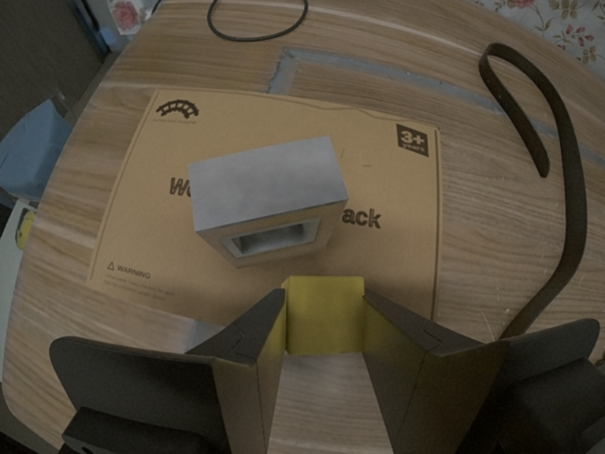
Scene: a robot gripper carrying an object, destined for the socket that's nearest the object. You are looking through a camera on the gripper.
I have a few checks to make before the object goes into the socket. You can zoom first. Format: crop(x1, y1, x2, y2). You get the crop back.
crop(150, 120, 430, 400)
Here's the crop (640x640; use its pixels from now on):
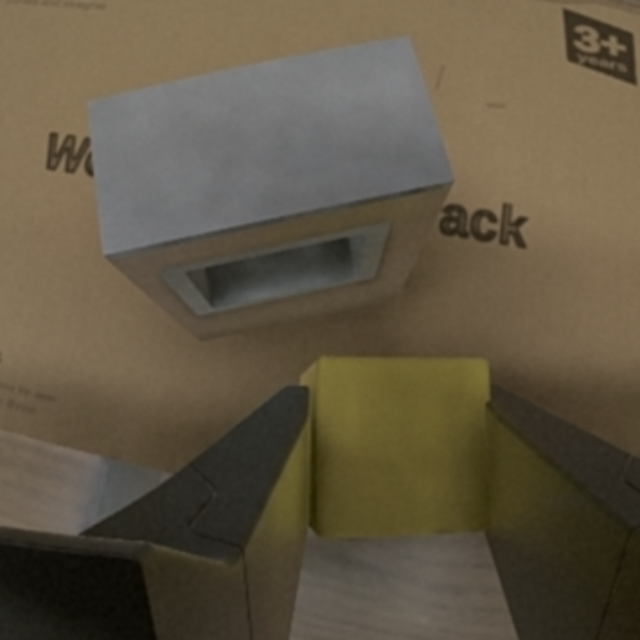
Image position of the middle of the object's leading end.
(387, 366)
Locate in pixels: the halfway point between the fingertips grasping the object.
(377, 417)
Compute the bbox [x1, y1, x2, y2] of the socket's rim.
[183, 232, 367, 308]
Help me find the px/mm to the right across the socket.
6.1
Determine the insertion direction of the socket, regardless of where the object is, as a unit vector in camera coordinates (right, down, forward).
[-0.23, -0.94, 0.27]
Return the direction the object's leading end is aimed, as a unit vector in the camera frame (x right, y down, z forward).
[0.00, -0.96, 0.28]
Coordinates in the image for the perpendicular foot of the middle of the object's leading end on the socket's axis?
(305, 385)
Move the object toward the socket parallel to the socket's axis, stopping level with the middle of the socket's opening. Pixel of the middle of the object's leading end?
(360, 257)
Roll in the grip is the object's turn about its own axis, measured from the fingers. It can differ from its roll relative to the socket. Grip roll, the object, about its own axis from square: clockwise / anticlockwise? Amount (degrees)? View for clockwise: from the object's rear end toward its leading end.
8° clockwise
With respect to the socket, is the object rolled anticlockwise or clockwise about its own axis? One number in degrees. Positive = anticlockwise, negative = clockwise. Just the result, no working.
-7
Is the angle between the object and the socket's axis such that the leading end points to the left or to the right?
right
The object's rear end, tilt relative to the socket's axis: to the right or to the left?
left
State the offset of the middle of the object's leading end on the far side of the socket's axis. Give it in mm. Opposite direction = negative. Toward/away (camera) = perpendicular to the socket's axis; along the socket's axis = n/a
0.5
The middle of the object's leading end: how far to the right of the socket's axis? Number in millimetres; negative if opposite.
13.3
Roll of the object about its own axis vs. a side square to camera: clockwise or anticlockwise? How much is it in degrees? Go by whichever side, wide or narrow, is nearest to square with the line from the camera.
13° clockwise
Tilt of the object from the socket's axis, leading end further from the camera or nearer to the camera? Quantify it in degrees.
1° further
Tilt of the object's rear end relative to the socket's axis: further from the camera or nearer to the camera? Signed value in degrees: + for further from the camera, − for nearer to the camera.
-1
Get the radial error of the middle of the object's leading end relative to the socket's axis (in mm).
13.3
